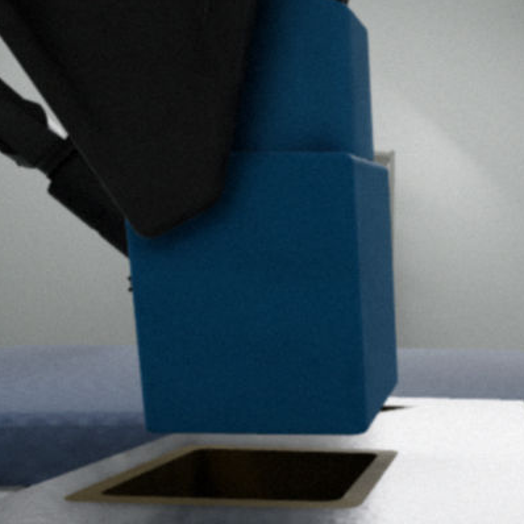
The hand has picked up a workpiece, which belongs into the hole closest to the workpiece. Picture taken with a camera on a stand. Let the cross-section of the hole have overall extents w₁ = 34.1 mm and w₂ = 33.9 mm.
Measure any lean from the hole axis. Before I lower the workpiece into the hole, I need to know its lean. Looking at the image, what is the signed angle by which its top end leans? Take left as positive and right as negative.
4°
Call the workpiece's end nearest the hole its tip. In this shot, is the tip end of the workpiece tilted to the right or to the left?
It's tilted to the right.
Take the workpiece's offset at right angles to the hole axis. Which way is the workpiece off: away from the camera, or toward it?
away
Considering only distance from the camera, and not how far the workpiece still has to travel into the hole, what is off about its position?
It is too far from the camera
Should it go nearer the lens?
Yes
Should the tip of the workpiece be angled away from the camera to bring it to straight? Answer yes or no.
no
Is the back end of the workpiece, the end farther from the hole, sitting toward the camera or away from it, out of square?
Toward the camera
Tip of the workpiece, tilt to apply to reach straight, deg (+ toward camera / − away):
8°
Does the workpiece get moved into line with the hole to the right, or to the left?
left
